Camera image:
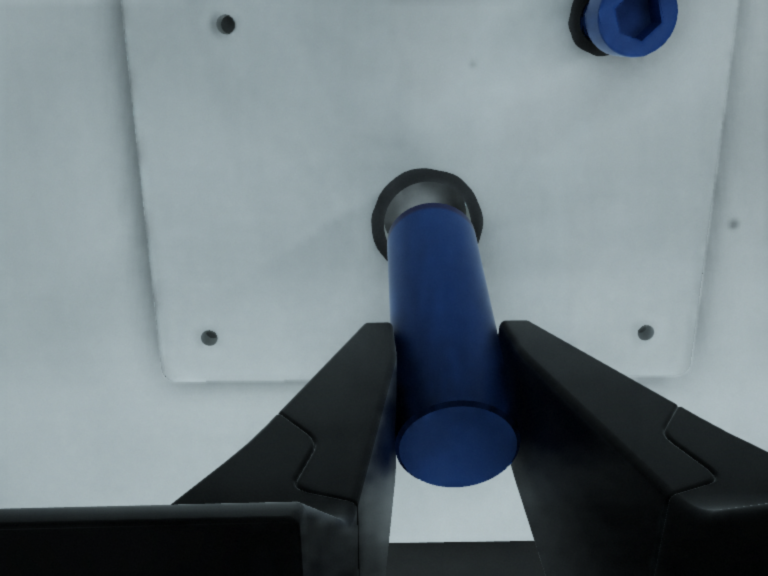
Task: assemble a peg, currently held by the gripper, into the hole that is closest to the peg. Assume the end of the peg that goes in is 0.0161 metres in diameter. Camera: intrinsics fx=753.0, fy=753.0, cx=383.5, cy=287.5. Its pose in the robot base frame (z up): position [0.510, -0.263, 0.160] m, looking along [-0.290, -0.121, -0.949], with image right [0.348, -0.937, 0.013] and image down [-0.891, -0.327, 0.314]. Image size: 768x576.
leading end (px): (431, 240)
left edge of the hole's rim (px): (383, 224)
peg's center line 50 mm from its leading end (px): (458, 447)
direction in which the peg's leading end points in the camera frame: [-0.02, -0.58, 0.81]
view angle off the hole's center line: 14°
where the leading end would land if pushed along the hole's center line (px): (426, 224)
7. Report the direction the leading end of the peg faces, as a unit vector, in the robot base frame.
[0.27, 0.11, -0.96]
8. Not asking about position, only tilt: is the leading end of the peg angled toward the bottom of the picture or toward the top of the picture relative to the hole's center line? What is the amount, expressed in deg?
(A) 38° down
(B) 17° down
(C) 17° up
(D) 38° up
C
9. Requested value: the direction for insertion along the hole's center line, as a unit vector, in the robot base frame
[0.00, 0.00, -1.00]
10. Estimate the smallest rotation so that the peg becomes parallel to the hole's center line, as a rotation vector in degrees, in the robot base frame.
[-6, 16, 0]
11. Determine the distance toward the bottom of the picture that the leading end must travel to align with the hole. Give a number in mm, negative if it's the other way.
0.1
